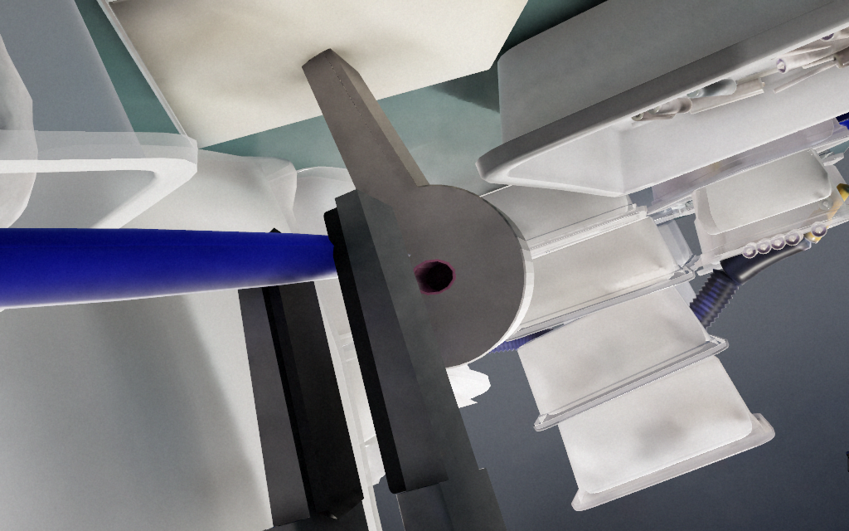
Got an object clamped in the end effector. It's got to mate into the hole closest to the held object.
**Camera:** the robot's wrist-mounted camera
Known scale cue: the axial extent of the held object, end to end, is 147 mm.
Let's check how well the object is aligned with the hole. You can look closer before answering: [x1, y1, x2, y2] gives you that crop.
[370, 200, 480, 310]
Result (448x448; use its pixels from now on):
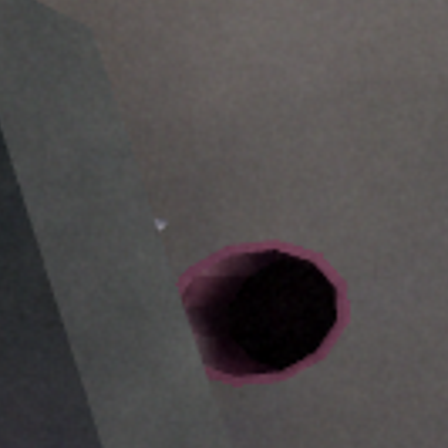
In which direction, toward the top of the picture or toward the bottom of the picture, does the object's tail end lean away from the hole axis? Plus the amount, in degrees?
Hard to tell from this view: probably between 26.0° up and 15.0° down. A closer look or another angle would help.
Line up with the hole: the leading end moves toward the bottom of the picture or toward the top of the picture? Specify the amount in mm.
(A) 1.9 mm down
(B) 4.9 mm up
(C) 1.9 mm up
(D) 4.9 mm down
D
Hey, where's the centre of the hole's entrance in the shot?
(255, 313)
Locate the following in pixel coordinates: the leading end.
(160, 224)
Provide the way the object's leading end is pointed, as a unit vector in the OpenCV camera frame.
[0.33, -0.03, 0.94]
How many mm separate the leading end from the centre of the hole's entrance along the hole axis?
Unclear from nearly end-on: about 21 to 41 mm. A side view would settle it.
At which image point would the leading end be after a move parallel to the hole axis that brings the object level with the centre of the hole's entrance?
(258, 234)
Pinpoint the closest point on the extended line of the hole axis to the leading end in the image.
(157, 314)
